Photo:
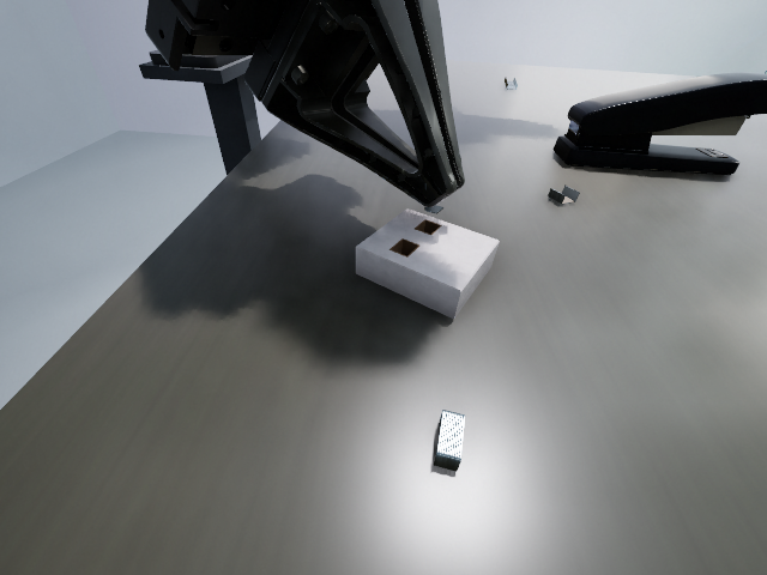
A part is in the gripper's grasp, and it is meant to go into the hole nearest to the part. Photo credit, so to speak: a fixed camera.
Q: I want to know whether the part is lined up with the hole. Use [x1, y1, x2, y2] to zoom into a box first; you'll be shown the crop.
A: [380, 140, 500, 260]
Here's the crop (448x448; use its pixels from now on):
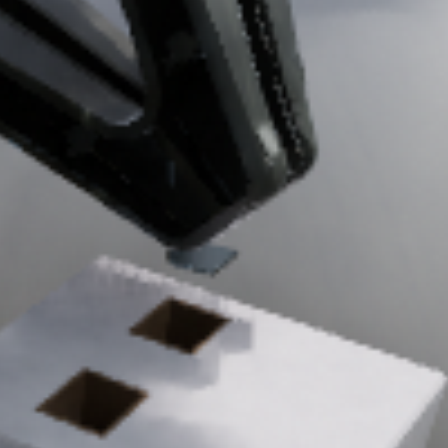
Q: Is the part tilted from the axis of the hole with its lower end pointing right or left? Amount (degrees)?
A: right, 4 degrees
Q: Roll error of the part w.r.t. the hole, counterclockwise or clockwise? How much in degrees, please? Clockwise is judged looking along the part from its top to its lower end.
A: Can't tell exactly from this view: somewhere between 2 degrees clockwise and 30 degrees counterclockwise. I'd look again from closer, or from another side.
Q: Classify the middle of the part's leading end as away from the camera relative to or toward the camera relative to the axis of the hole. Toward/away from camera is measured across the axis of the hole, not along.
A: away
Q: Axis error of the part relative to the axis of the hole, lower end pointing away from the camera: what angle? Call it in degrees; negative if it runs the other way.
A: -6
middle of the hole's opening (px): (180, 325)
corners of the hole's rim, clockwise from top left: (133, 331), (170, 299), (226, 319), (190, 352)
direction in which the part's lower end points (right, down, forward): [-0.01, 0.83, 0.56]
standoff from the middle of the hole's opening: 0.006 m
